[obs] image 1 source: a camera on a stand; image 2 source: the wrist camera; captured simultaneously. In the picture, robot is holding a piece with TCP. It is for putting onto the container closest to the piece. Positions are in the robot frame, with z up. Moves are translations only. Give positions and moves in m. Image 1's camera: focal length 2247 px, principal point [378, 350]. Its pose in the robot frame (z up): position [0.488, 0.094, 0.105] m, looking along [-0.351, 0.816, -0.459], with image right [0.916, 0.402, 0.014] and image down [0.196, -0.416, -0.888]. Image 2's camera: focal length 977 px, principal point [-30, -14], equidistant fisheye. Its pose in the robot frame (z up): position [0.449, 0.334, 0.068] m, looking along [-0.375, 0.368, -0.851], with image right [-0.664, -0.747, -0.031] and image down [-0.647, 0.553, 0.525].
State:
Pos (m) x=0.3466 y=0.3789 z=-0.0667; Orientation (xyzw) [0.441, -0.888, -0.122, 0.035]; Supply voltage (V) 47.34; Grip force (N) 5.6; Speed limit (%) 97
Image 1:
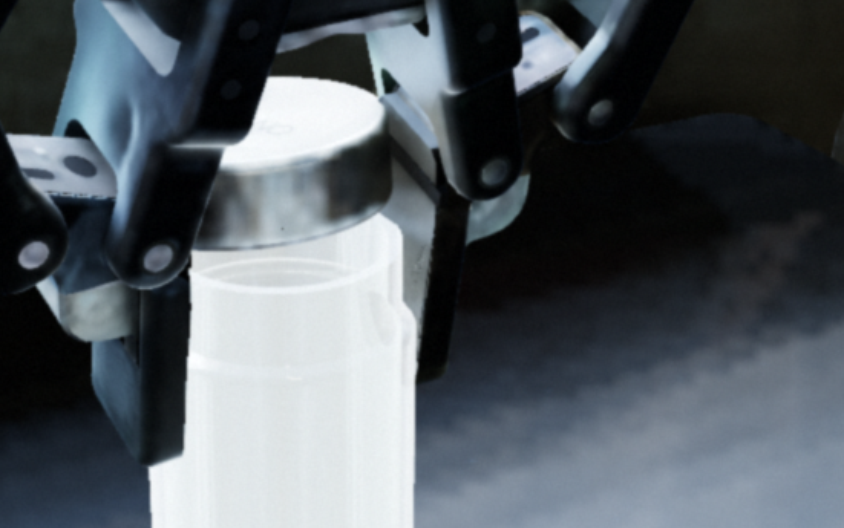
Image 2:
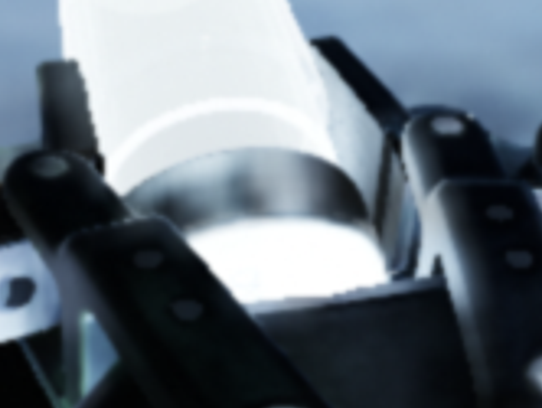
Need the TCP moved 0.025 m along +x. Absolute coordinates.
x=0.3716 y=0.3789 z=-0.0667

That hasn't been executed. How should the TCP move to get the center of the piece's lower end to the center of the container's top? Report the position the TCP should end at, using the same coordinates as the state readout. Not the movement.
x=0.3525 y=0.3762 z=-0.0709
